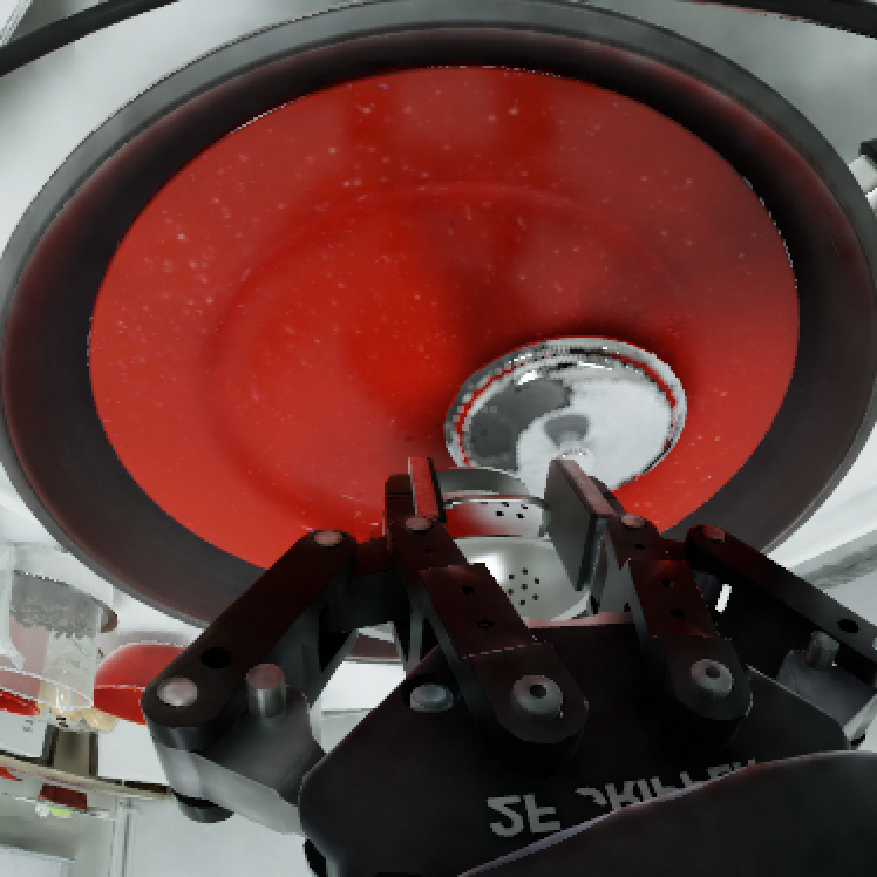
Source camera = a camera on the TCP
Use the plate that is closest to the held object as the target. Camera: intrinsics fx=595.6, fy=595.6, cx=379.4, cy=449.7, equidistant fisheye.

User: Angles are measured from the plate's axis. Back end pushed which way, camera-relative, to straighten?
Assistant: Toward the camera.
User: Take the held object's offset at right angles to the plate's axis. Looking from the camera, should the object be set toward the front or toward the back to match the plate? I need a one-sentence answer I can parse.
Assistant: It should be set toward the front.
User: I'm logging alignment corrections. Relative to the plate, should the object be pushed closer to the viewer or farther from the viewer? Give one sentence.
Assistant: It should be pushed closer to the viewer.
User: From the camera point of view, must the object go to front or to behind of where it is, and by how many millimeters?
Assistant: To front, 33.0 mm
